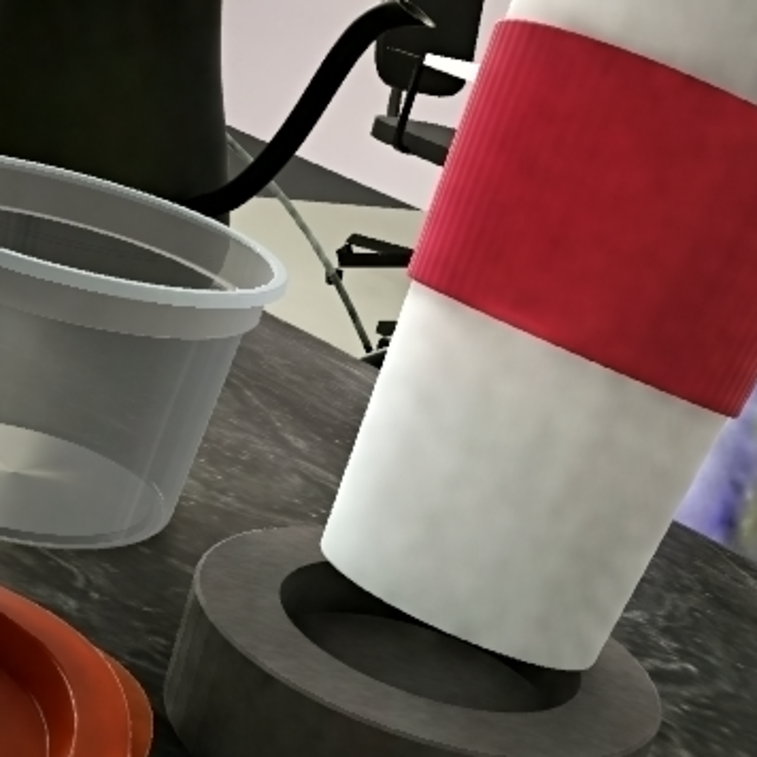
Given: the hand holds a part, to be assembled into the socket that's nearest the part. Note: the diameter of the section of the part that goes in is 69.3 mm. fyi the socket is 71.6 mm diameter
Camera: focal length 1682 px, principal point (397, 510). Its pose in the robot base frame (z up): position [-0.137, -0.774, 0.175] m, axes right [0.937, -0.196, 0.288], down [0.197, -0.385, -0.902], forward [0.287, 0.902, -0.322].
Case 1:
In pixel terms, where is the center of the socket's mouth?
(431, 631)
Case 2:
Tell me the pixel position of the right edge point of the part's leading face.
(592, 664)
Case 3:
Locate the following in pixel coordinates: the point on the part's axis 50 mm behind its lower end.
(545, 401)
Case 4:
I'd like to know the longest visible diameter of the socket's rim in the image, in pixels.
315 px
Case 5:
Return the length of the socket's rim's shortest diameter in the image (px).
121 px
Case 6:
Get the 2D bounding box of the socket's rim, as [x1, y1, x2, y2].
[279, 560, 581, 712]
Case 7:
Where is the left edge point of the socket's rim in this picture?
(283, 580)
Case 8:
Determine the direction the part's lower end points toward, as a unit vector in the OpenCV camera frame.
[-0.39, 0.91, 0.16]
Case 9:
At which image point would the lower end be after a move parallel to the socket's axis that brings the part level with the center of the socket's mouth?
(446, 632)
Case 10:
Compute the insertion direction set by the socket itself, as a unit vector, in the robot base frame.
[0.00, 0.00, -1.00]
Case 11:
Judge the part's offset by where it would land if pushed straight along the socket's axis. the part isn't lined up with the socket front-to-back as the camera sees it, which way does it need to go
forward, toward the camera
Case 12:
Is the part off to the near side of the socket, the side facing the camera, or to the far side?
far
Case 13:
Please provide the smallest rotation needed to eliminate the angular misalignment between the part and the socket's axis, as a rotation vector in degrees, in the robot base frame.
[8, -8, 0]
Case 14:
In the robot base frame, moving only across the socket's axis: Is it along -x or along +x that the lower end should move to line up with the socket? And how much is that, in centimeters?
-x, 0.37 cm
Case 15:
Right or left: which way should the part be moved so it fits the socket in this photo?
left
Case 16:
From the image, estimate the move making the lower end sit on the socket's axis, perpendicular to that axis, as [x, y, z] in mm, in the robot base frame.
[-3.7, -0.7, 0.0]
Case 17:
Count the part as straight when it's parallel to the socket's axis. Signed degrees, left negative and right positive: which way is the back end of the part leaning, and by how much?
+5°
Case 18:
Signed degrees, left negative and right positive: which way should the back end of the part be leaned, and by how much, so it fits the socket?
-5°
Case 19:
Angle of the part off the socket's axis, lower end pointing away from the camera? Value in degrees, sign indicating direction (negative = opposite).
-10
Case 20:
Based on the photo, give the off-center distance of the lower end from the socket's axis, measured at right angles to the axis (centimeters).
0.38 cm
